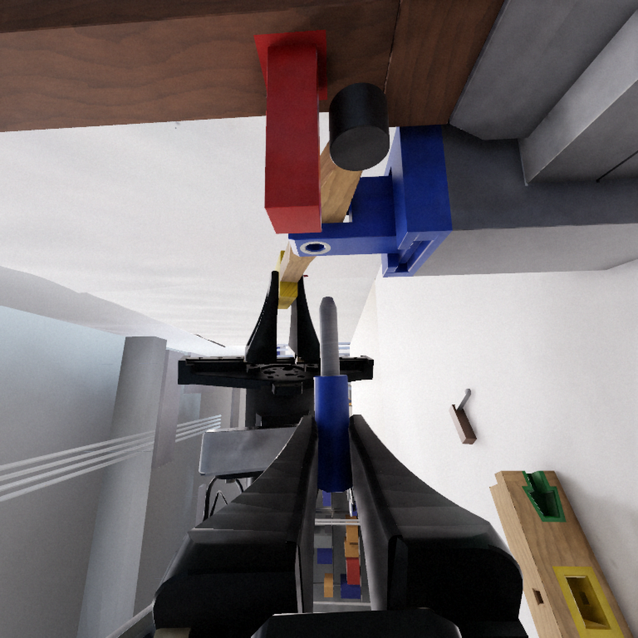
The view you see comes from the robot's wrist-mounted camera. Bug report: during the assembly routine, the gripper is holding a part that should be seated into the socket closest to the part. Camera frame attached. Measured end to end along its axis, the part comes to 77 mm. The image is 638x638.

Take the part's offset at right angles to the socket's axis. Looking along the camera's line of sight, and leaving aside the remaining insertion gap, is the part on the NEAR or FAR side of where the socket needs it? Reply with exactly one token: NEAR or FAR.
NEAR
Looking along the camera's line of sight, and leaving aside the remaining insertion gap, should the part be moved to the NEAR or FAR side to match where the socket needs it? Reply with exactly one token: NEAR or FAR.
FAR
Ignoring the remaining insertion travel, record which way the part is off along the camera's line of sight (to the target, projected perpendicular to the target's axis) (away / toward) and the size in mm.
Toward, 6 mm
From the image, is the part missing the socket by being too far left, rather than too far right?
No
